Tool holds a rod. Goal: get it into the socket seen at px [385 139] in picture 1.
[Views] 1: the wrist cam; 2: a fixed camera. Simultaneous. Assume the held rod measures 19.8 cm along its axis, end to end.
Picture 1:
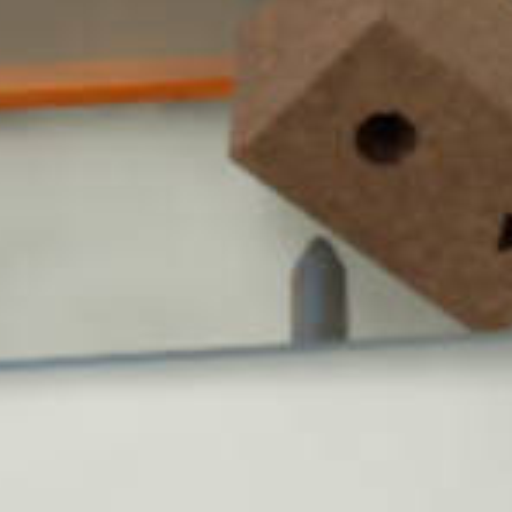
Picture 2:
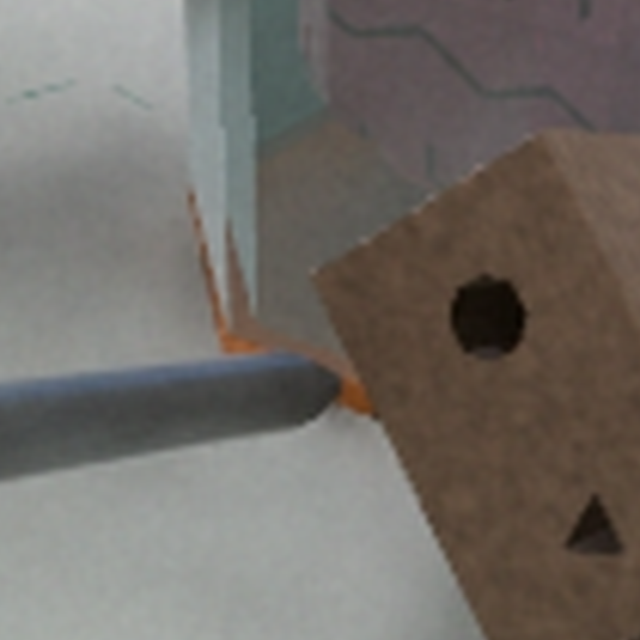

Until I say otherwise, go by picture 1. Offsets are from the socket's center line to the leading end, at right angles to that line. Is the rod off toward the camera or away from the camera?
away from the camera

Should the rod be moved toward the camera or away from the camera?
toward the camera

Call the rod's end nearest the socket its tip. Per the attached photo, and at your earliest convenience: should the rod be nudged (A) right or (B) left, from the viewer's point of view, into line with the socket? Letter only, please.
A

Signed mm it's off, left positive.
7.5 mm

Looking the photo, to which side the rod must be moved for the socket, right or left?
Right

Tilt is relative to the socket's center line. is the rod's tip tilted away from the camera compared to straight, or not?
yes
